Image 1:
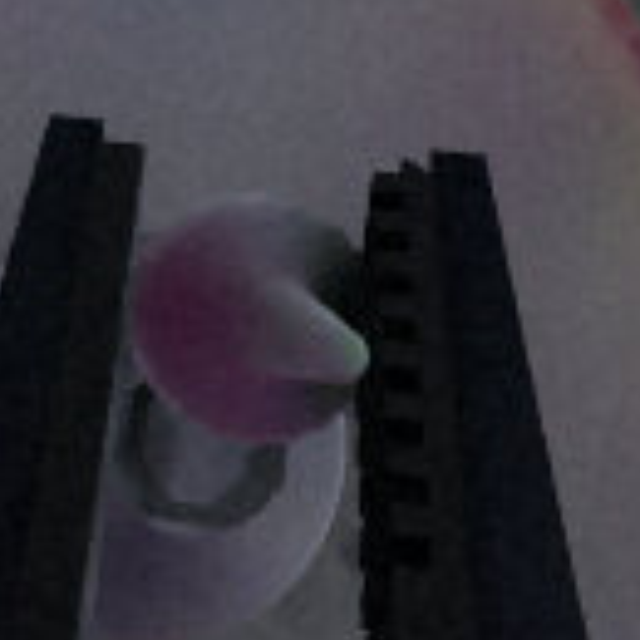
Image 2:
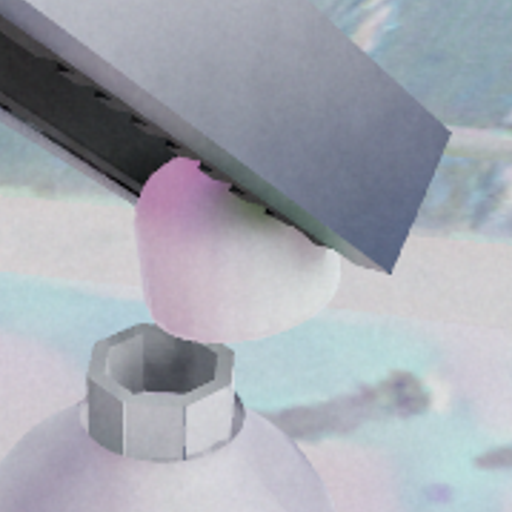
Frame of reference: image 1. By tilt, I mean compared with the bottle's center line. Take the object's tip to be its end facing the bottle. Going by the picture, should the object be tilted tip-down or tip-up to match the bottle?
tip-down
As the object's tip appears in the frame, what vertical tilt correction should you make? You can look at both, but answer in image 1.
Tip tilted down
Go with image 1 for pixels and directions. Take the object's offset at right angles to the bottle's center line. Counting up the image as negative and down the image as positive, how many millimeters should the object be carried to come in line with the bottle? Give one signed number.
+8.9 mm
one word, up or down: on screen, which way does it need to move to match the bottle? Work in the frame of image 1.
down
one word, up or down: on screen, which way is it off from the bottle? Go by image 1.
up
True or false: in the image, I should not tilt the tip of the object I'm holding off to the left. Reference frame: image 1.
False
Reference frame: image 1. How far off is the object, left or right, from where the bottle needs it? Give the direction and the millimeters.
1.5 mm right
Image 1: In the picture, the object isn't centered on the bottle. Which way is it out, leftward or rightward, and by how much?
Rightward, 1.5 mm
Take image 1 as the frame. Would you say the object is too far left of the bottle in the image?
No
